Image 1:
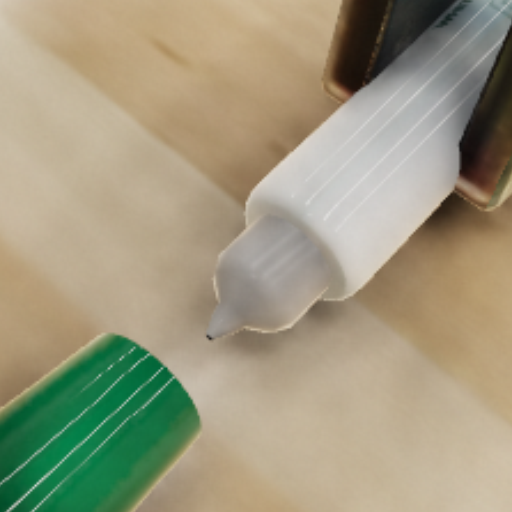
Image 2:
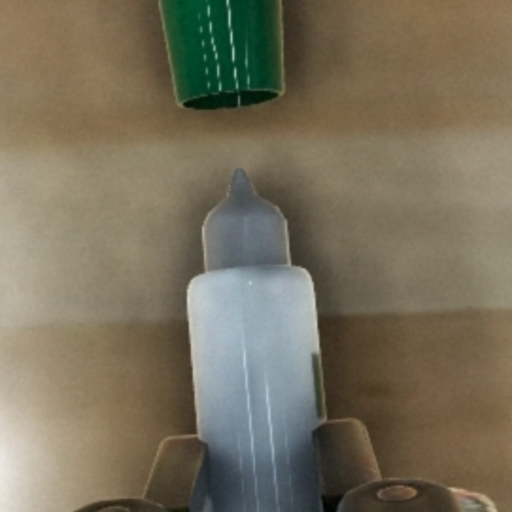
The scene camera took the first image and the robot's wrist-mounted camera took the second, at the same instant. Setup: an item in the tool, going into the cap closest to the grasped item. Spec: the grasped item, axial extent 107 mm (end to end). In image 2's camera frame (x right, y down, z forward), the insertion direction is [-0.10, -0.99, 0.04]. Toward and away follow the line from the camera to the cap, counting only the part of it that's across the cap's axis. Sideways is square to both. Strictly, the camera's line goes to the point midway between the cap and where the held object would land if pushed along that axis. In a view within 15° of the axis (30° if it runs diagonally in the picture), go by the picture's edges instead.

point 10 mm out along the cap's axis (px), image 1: (212,328)
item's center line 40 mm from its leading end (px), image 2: (264,455)
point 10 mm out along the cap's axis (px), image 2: (237,170)
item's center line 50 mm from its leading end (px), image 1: (461,85)
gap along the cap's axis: 10 mm
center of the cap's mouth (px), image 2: (230,99)
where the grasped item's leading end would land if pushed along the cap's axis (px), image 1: (149,392)
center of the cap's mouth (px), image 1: (150,386)
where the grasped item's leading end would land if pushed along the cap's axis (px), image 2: (232,101)
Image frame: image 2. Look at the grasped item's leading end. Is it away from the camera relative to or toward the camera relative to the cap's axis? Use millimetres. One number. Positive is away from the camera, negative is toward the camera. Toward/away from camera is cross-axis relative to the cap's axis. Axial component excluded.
2
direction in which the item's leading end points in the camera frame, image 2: [-0.08, -0.98, 0.16]
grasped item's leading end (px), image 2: (239,168)
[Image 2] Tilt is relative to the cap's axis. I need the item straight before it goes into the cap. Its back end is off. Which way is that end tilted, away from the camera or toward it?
Toward the camera.
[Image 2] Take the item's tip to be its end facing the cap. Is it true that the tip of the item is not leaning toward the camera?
Yes
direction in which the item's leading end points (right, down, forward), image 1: [-0.61, 0.68, -0.41]
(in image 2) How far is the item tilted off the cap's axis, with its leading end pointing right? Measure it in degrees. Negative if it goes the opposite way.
1
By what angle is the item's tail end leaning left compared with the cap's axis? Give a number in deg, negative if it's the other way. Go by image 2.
1
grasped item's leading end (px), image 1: (208,337)
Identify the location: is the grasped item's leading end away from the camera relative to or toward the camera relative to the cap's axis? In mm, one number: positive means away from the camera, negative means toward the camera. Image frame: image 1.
2
